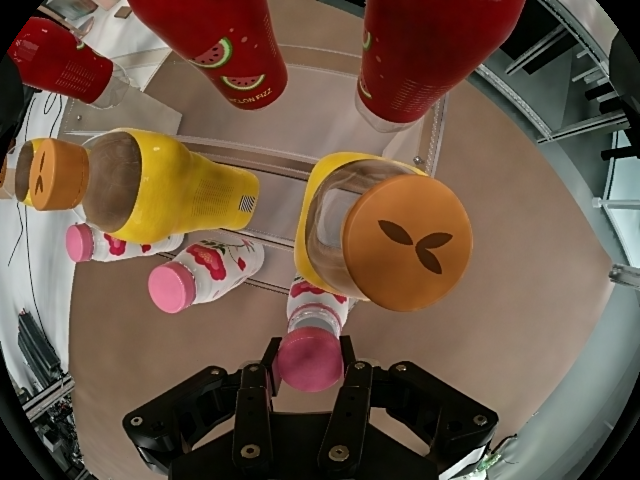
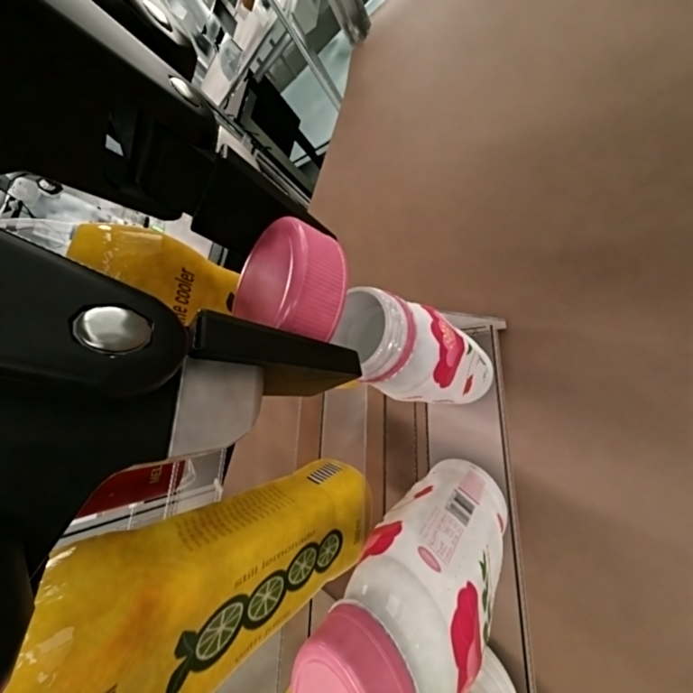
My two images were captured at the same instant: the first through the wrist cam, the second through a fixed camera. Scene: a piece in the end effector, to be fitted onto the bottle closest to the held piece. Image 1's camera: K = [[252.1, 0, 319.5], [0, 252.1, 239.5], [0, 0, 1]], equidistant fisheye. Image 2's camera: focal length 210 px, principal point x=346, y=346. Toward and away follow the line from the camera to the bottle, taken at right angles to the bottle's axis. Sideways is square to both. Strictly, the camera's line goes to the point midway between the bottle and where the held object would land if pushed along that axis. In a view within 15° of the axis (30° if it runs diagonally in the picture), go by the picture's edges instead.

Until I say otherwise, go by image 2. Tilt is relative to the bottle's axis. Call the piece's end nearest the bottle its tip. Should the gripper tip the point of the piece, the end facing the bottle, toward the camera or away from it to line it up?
Away from it
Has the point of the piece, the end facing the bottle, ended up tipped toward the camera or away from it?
Toward the camera
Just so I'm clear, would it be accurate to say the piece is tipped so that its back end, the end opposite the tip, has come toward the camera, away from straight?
No
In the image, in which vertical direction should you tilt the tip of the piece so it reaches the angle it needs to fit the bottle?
Down
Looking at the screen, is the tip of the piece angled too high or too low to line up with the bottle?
Too high
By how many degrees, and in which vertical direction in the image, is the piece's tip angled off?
2° up
